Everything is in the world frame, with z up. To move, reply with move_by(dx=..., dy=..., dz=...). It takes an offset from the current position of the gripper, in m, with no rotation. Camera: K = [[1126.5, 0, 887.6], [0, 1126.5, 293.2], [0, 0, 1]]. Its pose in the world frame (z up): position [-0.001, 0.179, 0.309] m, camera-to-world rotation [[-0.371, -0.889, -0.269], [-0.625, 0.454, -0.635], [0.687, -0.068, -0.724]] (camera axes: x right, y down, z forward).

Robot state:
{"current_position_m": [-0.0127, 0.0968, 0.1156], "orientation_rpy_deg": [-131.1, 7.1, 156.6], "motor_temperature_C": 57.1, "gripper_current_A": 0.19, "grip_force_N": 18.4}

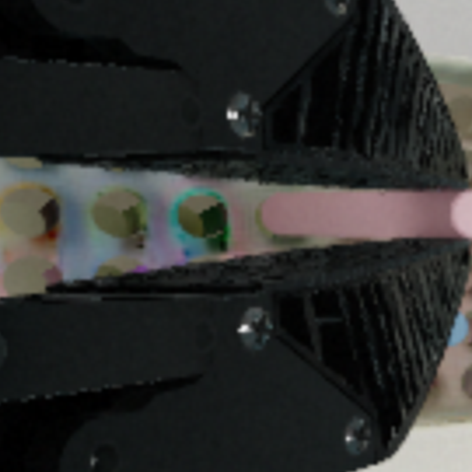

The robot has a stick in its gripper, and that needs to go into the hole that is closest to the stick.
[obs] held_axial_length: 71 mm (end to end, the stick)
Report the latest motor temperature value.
57.1 C

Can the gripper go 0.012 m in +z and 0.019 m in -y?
move_by(dx=0.0000, dy=-0.0190, dz=0.0120)
